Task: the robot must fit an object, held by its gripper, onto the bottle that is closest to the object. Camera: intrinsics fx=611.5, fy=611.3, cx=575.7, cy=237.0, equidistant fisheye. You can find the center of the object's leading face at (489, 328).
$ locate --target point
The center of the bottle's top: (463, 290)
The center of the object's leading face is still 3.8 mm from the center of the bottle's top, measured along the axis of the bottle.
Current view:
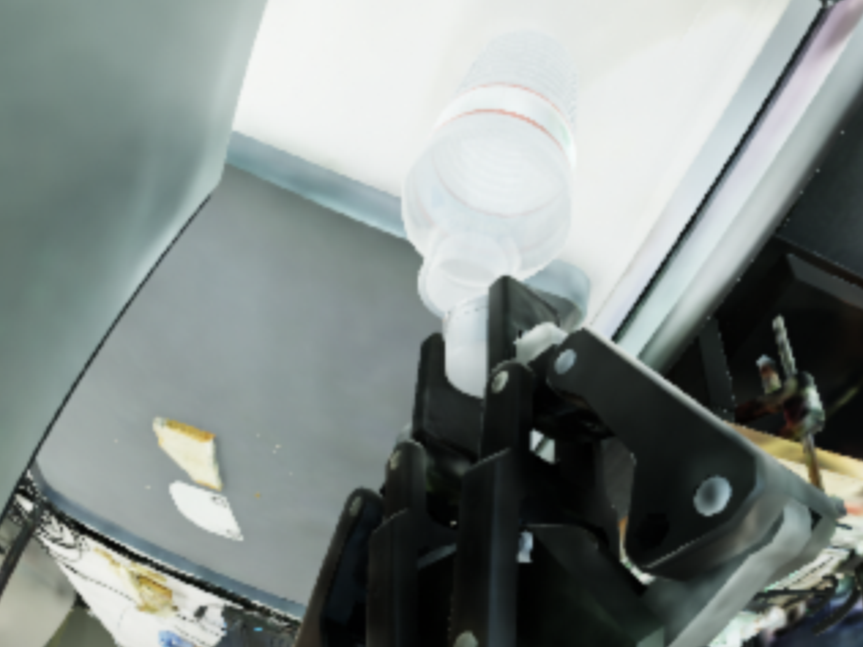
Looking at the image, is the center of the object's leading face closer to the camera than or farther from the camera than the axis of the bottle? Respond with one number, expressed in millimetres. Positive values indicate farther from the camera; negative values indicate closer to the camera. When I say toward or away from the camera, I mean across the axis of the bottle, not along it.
8.4
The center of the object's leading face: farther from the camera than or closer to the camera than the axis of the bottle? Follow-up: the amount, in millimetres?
8.4 mm farther
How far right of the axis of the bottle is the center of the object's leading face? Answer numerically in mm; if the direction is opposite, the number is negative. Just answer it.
9.7
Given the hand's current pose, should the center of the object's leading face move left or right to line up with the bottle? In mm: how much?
9.7 mm left
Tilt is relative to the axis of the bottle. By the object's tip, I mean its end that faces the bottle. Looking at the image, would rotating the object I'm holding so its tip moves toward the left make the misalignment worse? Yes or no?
Yes
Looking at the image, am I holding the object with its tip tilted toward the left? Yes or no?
Yes
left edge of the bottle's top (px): (425, 280)
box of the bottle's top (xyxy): [425, 258, 501, 319]
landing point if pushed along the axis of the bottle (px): (491, 319)
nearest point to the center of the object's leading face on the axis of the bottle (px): (461, 298)
